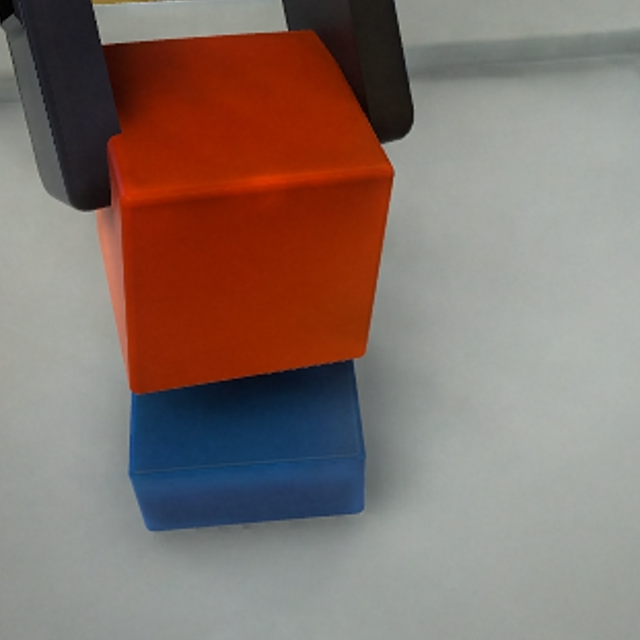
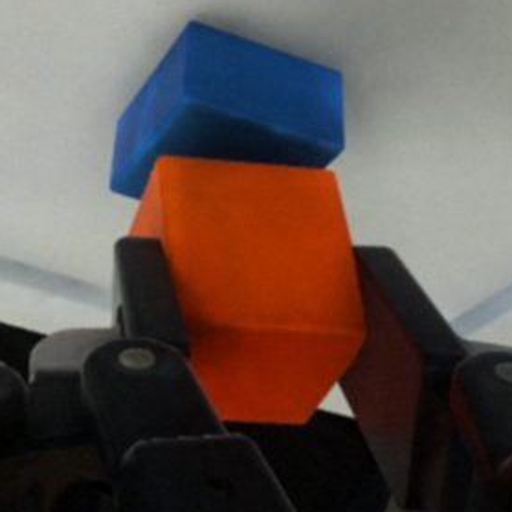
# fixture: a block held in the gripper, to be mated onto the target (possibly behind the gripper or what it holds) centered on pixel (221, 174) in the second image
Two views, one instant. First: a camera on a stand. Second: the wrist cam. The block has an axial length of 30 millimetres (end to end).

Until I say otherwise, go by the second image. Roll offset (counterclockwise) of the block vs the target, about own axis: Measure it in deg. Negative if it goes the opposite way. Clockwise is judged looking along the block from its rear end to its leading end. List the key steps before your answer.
Across its leading end, its midline runs from (135, 208) to (305, 221)
Matched to the target, that would run from (141, 198) to (298, 230)
So it's rolled about 11° counterclockwise
Answer: 11
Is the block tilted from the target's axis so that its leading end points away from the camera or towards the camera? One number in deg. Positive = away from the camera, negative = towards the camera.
4
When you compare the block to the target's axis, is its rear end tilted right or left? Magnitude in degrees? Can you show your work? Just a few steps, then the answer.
Leading end at (221, 214)
30 mm back along its center line: (246, 379)
If it were straight, that would be at (214, 384)
The difference has a component of 31.6 px right
At about 6.82 px/mm, that's 31.6 / 6.82 = 4.6 mm
Its rear end leans asin(4.6 / 30) = 9° that way, so its leading end points left
Answer: right, 9°
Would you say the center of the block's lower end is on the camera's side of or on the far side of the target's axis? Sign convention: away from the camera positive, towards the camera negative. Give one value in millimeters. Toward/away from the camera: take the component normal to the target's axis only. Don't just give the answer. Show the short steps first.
The second image: leading end at (221, 214), target at (221, 174)
The first image: leading end at (226, 294), target at (242, 358)
Let g be the gap along the axis, d the offset away from the second image's camera, and s the offset to the right in the second image
s ≈ 0.2 mm
In the second image it looks 6.8 mm out along the axis: 0.83 g + 0.55 d = 6.8
In the first image it looks 8.5 mm out along the axis: 0.57 g - 0.76 d + 0.31 s = 8.5
Solving: g = 10.4 mm, d = -3.3 mm
Answer: -3.3
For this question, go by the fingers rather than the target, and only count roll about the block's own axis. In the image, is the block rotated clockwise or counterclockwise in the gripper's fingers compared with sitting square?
clockwise
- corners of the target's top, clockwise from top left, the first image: (133, 273), (341, 256), (367, 456), (126, 479)
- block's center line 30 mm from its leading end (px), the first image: (233, 101)
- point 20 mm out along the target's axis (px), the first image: (230, 264)
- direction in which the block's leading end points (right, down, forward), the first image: [-0.11, 0.75, 0.65]
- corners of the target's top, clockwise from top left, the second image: (184, 97), (350, 151), (253, 238), (105, 193)
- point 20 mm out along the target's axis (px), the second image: (217, 275)
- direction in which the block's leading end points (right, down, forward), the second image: [-0.01, -0.76, 0.65]
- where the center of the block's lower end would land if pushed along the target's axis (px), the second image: (223, 163)
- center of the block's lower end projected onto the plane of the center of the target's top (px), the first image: (232, 341)
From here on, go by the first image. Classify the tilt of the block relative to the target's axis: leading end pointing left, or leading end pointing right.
left
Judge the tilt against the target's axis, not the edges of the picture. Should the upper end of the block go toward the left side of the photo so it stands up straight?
Yes
